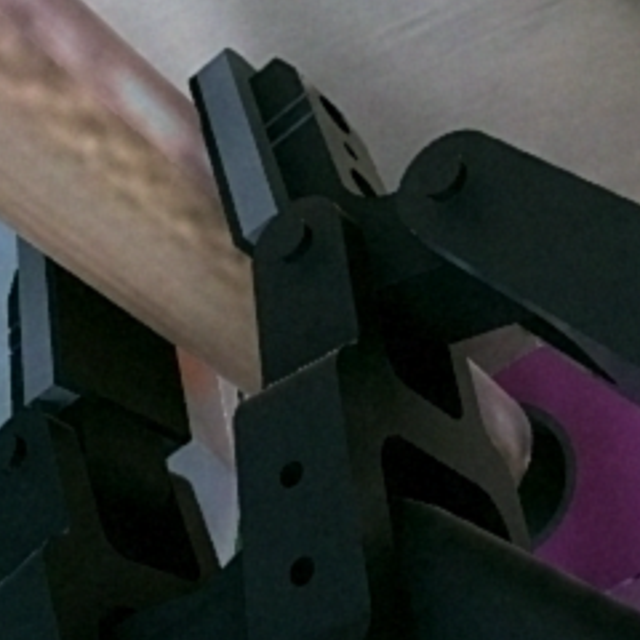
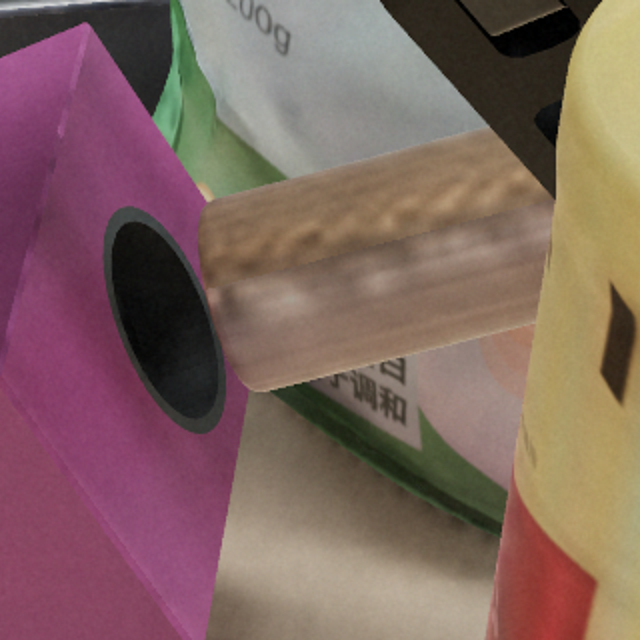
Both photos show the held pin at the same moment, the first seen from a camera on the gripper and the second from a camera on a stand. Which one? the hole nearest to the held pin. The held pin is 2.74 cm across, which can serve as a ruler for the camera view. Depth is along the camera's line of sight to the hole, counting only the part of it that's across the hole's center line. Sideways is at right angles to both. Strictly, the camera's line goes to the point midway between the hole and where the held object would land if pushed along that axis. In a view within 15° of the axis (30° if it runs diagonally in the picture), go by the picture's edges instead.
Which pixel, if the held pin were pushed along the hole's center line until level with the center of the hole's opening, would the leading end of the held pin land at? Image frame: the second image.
(167, 321)
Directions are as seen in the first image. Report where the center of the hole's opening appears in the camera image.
(495, 481)
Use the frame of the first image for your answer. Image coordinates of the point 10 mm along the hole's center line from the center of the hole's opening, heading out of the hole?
(472, 463)
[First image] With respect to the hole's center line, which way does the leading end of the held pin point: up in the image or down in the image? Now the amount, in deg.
Down, 1 degree
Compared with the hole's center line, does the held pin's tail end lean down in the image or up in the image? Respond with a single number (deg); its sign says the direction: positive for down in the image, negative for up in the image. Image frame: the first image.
-1
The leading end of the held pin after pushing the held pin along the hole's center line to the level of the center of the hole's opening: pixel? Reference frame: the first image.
(494, 479)
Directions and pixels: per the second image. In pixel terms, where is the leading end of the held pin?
(229, 298)
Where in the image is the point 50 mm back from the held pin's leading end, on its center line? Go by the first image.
(293, 318)
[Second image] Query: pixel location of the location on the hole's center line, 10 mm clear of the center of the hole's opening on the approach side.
(228, 296)
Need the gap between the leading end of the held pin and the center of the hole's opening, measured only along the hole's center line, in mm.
9.8 mm
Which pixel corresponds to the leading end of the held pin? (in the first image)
(471, 461)
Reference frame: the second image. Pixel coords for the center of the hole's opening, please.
(165, 319)
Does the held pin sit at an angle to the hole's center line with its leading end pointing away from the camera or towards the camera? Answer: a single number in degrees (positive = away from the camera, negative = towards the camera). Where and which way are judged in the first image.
-10
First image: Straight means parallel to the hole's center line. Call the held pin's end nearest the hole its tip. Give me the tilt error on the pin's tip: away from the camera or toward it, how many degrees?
Toward the camera, 10°
